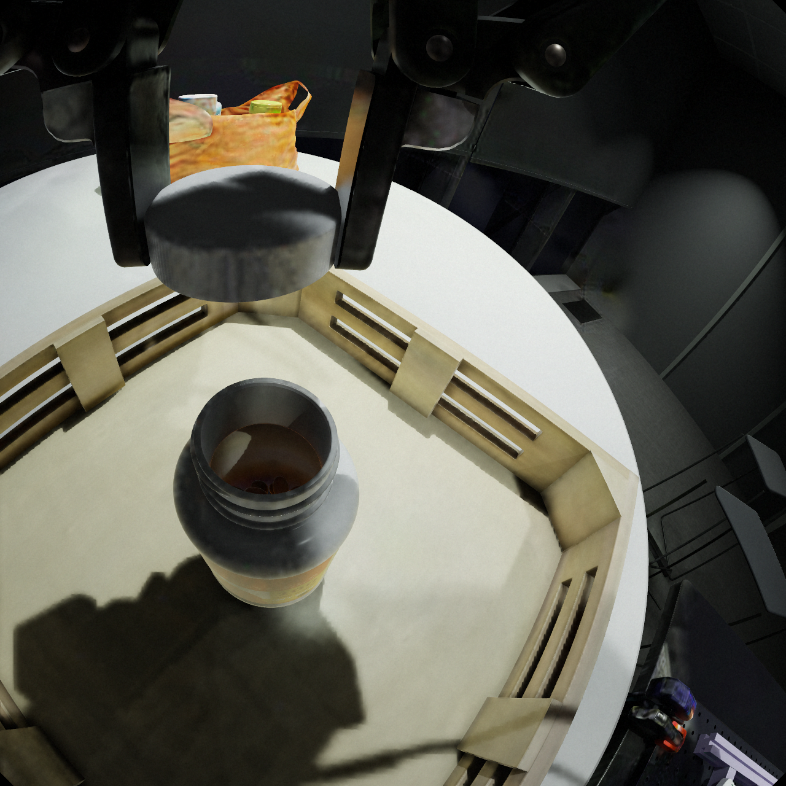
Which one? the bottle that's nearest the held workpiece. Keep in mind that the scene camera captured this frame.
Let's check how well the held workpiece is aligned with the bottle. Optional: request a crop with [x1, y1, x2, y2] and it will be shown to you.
[0, 40, 460, 500]
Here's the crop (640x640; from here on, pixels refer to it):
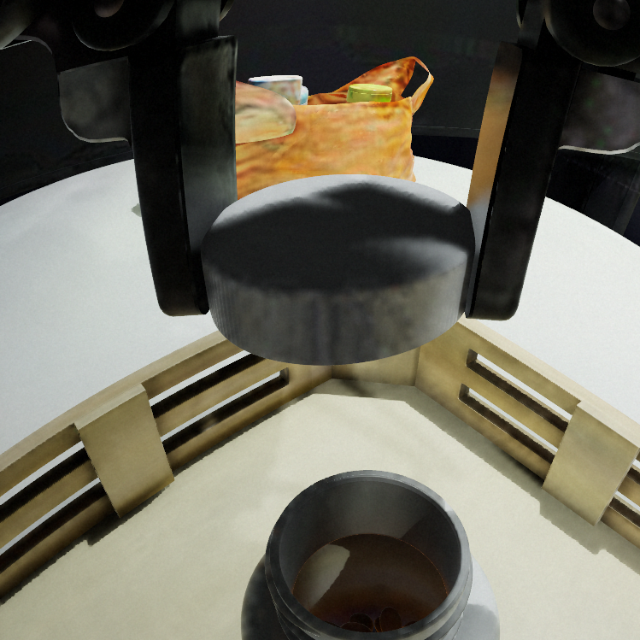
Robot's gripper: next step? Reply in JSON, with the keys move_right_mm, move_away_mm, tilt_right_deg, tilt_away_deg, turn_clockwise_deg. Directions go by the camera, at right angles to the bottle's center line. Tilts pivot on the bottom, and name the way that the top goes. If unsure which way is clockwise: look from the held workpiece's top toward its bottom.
{"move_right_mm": 6.0, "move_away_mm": -24.1, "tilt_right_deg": 3, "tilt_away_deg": 2, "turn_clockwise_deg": 0}
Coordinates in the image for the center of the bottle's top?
[369, 546]
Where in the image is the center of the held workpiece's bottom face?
[340, 282]
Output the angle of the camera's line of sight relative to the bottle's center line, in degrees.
33 degrees
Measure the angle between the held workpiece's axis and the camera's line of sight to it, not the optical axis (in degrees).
59 degrees
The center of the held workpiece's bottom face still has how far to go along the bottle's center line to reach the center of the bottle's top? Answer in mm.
35 mm
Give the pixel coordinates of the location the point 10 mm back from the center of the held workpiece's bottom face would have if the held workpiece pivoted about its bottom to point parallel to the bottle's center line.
[344, 223]
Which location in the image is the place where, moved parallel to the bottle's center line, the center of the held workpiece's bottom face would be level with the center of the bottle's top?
[336, 443]
